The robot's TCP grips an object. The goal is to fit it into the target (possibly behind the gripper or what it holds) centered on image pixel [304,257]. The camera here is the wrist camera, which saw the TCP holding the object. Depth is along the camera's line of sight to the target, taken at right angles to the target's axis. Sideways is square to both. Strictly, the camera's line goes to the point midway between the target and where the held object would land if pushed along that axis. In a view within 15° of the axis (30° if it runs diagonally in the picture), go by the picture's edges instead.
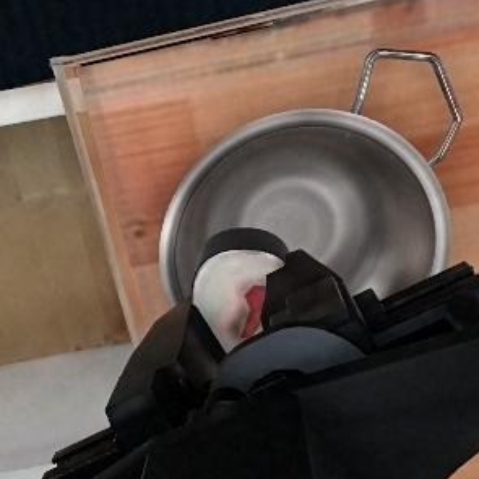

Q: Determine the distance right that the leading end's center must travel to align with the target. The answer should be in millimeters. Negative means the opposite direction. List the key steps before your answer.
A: Leading end at (248, 280), target at (304, 257)
Gap along the axis ≈ 13.6 mm
Pushed straight in, it lands at (242, 263)
Its miss has a component of 58.6 px left
Scale that way ≈ 3.09 px/mm
Offset = 58.6 / 3.09 = 19.0 mm
Final answer: 19.0

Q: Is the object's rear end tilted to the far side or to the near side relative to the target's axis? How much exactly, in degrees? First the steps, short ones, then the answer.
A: If it were straight, the object would be seen about 25° from end-on
It's seen about 22° from end-on
Its rear end leans 25 - 22 = 3° to the near side, so its leading end points to the far side
Final answer: 3 degrees to the near side

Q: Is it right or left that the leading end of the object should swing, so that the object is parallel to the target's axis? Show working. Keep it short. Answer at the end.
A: Leading end at (248, 280)
20 mm back along its center line: (248, 308)
If it were straight, that would be at (257, 310)
The difference has a component of 7.7 px left
At about 3.76 px/mm, that's 7.7 / 3.76 = 2.0 mm
Its rear end leans asin(2.0 / 20) = 6° that way, so its leading end points right
Final answer: Left
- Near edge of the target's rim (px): (250, 138)
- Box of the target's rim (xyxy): [173, 125, 434, 370]
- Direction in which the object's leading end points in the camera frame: [0.09, -0.28, 0.95]
